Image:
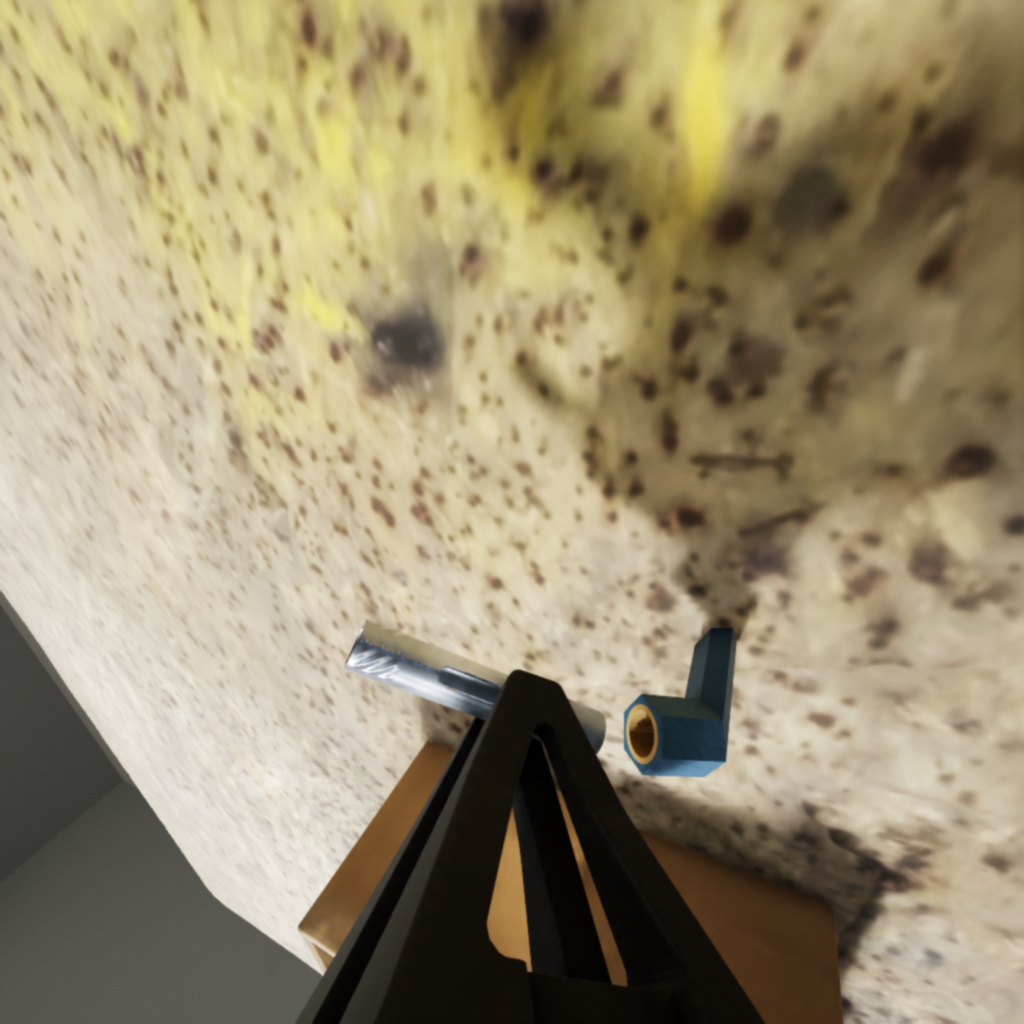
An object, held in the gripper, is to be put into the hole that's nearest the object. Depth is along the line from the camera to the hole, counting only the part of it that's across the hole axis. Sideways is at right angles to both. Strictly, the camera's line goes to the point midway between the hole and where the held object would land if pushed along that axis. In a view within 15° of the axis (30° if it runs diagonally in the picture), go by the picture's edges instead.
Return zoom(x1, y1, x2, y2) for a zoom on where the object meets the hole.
zoom(360, 540, 730, 910)
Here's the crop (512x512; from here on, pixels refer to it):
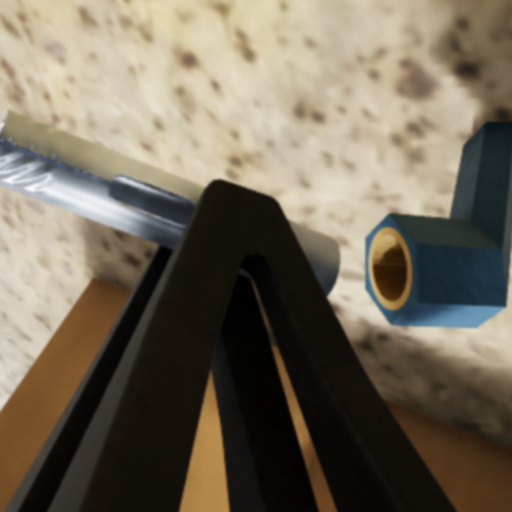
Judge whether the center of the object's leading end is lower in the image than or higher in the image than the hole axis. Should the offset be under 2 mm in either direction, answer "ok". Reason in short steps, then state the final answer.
Leading end at [322, 268], hole at [389, 267]
Gap along the axis ≈ 20.0 mm
Pushed straight in, it lands at [406, 273]
Its miss has a component of 4.8 px down in the image
Scale that way ≈ 5.14 px/mm
Offset = 4.8 / 5.14 = 0.9 mm
Final answer: ok
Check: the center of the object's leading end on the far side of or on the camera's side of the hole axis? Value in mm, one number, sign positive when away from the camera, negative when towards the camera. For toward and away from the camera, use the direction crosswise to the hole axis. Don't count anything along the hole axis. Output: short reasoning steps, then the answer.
Leading end at [322, 268], hole at [389, 267]
Gap along the axis ≈ 20.0 mm
Pushed straight in, it lands at [406, 273]
Its miss has a component of 17.6 px towards the camera
Scale that way ≈ 2.74 px/mm
Offset = 17.6 / 2.74 = 6.4 mm
Final answer: -6.4
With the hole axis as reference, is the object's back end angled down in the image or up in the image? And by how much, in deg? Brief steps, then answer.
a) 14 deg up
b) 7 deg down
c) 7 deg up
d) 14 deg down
Leading end at [322, 268]
50 mm back along its center line: [94, 181]
If it were straight, that would be at [74, 253]
The difference has a component of 73.4 px up in the image
At about 5.92 px/mm, that's 73.4 / 5.92 = 12.4 mm
Its back end leans asin(12.4 / 50) = 14° that way, so its leading end points down in the image
Final answer: a
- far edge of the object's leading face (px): [306, 267]
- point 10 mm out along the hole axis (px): [349, 265]
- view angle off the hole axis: 56 deg
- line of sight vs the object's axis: 60 deg
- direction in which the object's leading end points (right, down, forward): [0.88, 0.42, 0.22]
